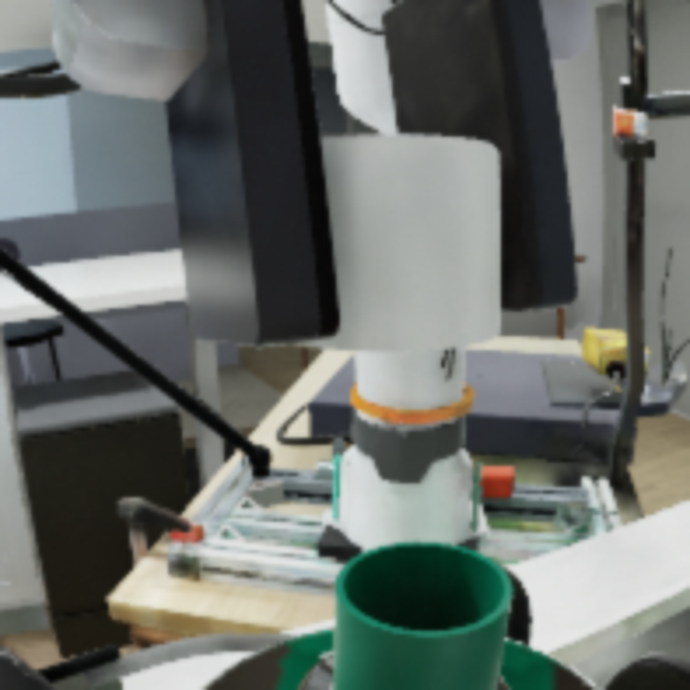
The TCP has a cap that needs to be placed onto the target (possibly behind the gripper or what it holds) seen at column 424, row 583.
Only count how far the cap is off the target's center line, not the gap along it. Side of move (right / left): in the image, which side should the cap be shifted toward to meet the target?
Right
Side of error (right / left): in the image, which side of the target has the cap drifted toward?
Left
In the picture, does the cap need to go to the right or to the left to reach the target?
It needs to go to the right.
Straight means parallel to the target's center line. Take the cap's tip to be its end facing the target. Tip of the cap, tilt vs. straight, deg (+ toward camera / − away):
3°
